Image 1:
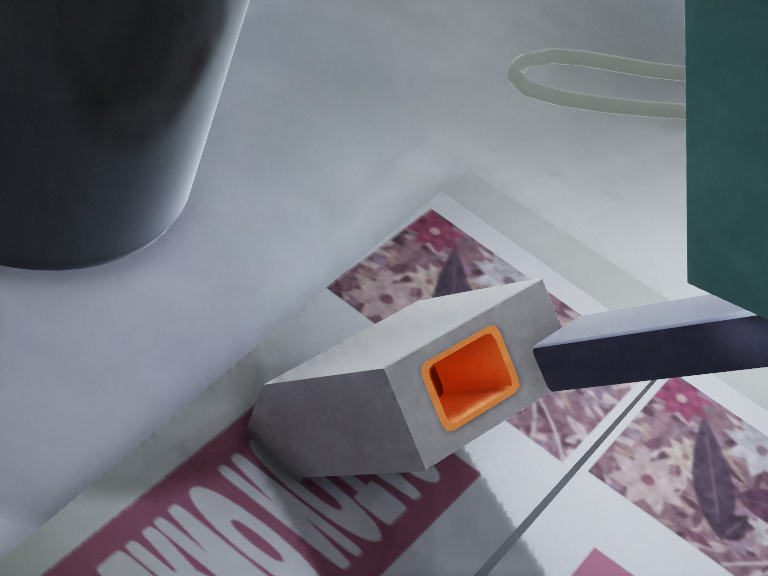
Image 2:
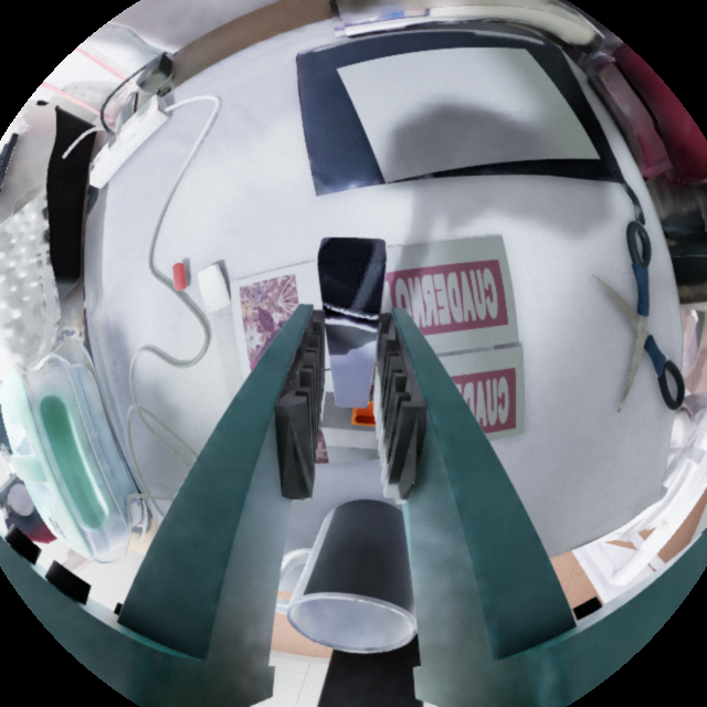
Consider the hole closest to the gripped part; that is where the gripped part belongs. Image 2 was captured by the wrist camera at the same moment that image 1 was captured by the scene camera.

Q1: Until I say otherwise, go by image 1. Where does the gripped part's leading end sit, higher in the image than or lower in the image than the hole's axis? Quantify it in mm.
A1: higher, 2.4 mm

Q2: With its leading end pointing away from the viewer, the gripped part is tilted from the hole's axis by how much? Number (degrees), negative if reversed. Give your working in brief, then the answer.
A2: If it were straight, the gripped part would be seen about 42° from end-on
It's seen about 42° from end-on
Its tail end leans 42 - 42 = 0°
So: 0

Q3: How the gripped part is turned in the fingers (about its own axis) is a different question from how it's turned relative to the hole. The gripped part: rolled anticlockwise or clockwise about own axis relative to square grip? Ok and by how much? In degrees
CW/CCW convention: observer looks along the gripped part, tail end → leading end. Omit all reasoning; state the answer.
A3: clockwise, 2 degrees

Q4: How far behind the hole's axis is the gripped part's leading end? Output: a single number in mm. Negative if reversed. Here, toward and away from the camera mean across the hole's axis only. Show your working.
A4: Image 1: leading end at (565, 353), hole at (471, 377)
Image 2: leading end at (352, 398), hole at (372, 413)
Let g be the gap along the axis, d the offset away from image 1's camera, and s the offset downward in image 1
s ≈ -2.4 mm
In image 1 it looks 18.6 mm out along the axis: 0.62 g + 0.78 d = 18.6
In image 2 it looks -11.2 mm across the axis (right is positive): -0.99 d + 0.16 s = -11.2
Solving: g = 16.3 mm, d = 10.9 mm
So: +10.9

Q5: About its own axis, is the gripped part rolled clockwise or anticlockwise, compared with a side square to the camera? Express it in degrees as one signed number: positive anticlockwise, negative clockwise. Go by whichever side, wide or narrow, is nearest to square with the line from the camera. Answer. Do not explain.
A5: +20

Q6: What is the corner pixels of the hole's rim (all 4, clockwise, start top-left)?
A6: (426, 368), (491, 330), (514, 386), (450, 425)

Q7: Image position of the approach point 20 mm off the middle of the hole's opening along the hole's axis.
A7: (536, 369)

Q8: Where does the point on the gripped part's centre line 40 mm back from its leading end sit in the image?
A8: (718, 331)

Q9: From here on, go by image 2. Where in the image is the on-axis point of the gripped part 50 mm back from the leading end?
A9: (352, 344)

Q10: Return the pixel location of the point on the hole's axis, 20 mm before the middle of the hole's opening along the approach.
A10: (375, 400)

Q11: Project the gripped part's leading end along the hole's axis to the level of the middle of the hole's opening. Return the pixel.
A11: (351, 409)

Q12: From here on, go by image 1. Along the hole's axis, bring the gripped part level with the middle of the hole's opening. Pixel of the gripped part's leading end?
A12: (512, 360)

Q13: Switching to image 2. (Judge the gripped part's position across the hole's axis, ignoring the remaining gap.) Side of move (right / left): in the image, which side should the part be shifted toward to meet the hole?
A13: Right

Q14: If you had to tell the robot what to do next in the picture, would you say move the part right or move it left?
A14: I'd say move it right.
